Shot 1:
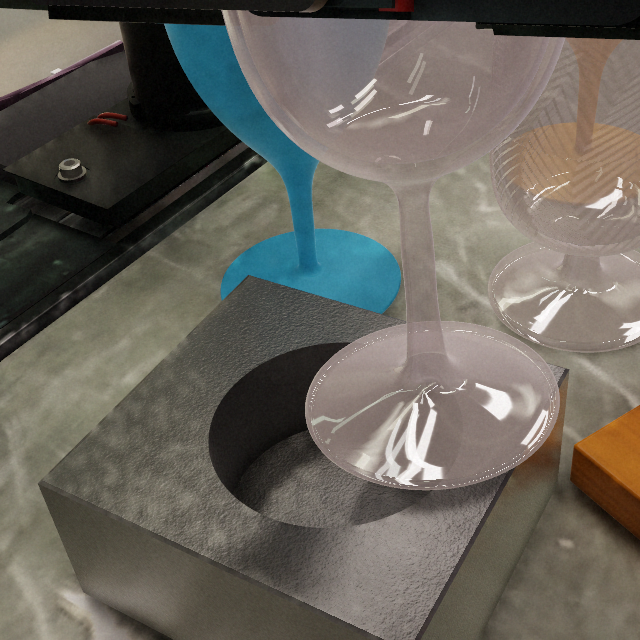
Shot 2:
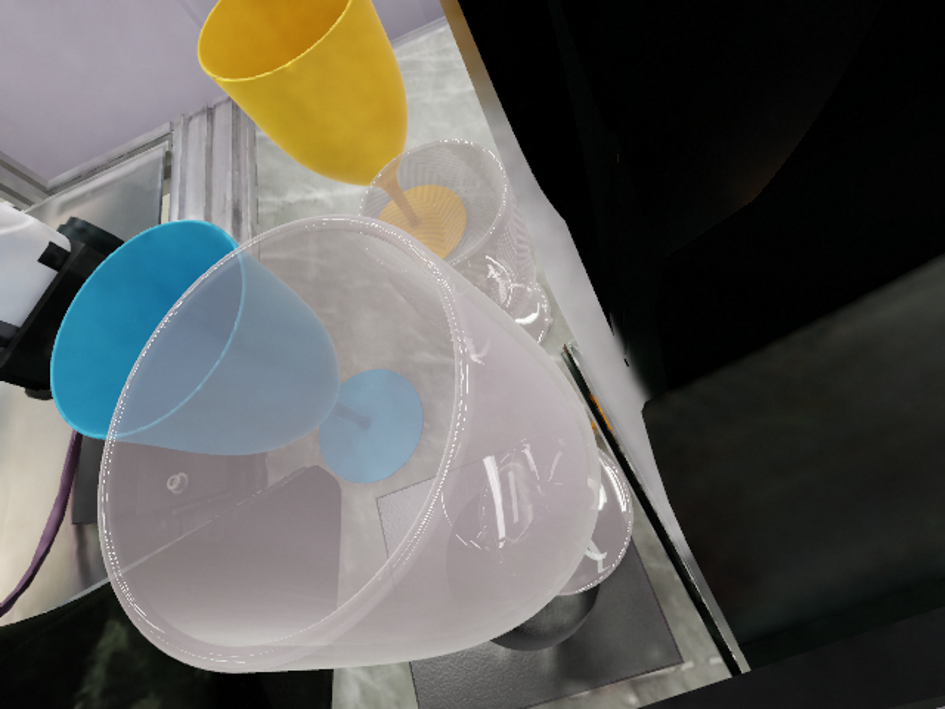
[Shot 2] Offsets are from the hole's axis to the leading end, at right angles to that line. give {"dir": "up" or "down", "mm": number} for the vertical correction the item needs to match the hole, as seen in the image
{"dir": "down", "mm": 21}

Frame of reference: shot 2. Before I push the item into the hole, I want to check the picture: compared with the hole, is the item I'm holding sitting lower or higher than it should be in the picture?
higher

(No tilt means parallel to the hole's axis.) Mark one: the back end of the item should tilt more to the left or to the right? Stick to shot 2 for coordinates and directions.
right

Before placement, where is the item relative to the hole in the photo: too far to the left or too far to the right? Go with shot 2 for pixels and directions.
It's too far to the right.
